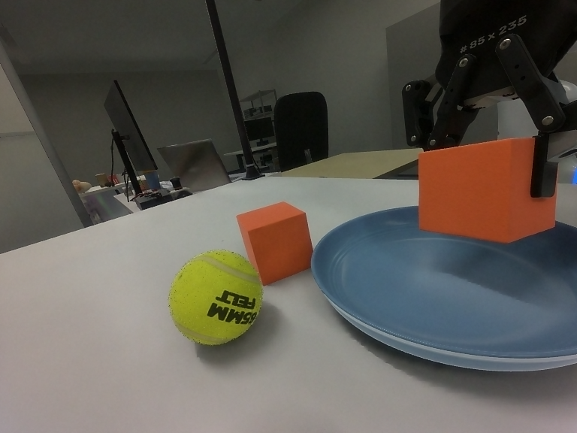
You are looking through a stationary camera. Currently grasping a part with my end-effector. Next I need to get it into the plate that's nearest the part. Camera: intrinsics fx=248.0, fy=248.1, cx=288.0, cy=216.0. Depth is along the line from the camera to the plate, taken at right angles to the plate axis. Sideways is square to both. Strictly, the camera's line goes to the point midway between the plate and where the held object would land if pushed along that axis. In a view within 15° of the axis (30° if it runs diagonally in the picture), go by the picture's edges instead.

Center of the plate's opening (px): (435, 246)
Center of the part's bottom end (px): (481, 228)
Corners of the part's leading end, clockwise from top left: (418, 230), (464, 218), (555, 227), (507, 244)
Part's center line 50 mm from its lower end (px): (482, 161)
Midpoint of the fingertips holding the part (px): (484, 201)
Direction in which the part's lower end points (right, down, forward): [0.09, 0.99, 0.14]
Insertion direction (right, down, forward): [0.19, 0.93, 0.32]
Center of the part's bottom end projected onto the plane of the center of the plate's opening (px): (480, 241)
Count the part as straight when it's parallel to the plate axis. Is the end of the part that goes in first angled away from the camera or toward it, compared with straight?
toward
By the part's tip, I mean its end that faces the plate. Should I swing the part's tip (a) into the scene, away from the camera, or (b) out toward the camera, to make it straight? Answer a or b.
a
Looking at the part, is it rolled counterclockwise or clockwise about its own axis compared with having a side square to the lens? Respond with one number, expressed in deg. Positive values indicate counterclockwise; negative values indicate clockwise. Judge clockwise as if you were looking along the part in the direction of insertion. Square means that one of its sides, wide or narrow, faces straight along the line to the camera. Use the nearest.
-27
